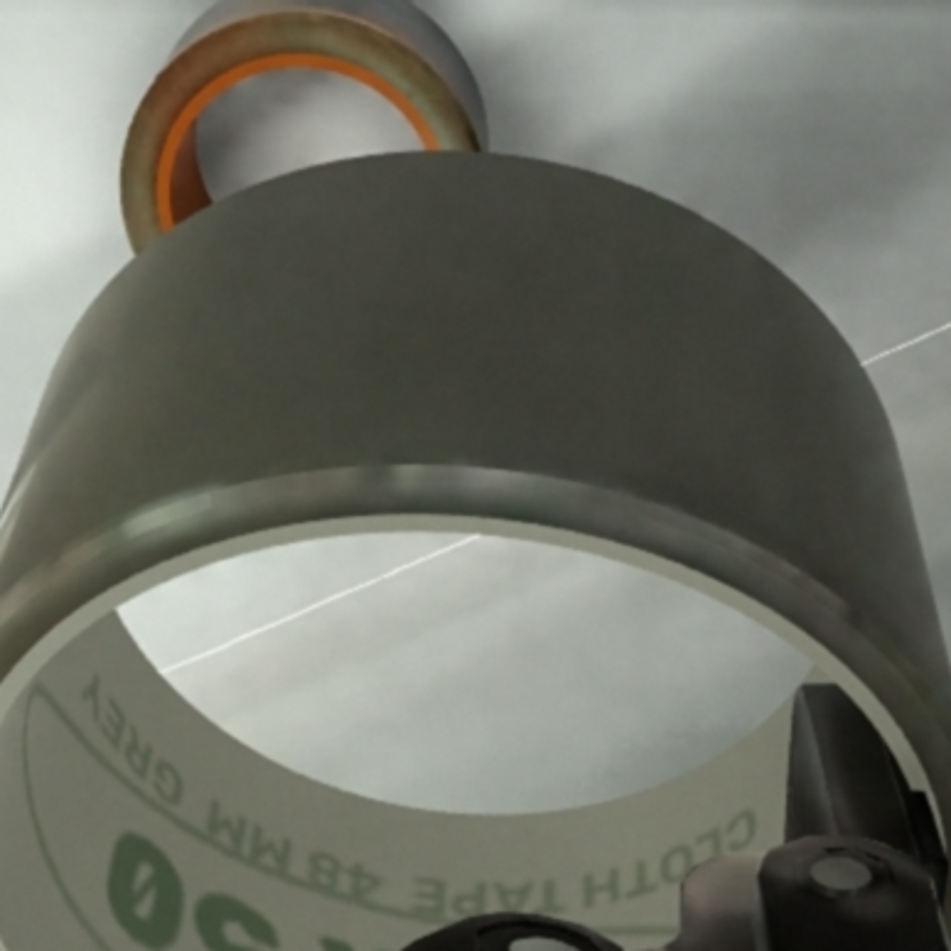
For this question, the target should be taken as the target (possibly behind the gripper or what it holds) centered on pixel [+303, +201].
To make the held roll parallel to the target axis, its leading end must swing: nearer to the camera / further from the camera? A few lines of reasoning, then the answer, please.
If it were straight, the held roll would be seen about 28° from end-on
It's seen about 37° from end-on
Its back end leans 37 - 28 = 9° further from the camera, so its leading end points nearer to the camera
So: further
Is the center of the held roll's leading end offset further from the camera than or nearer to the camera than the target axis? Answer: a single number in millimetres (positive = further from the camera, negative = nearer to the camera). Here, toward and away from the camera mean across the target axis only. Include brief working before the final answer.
Leading end at (473, 548), target at (303, 201)
Gap along the axis ≈ 74.9 mm
Pushed straight on, it lands at (482, 284)
Its miss has a component of 49.8 px further from the camera
Scale that way ≈ 7.32 px/mm
Offset = 49.8 / 7.32 = 6.8 mm
So: 6.8
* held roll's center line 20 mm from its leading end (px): (467, 680)
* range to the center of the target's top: 25.5 cm
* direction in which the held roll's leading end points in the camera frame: [0.00, -0.67, 0.74]
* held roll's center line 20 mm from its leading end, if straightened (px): (470, 652)
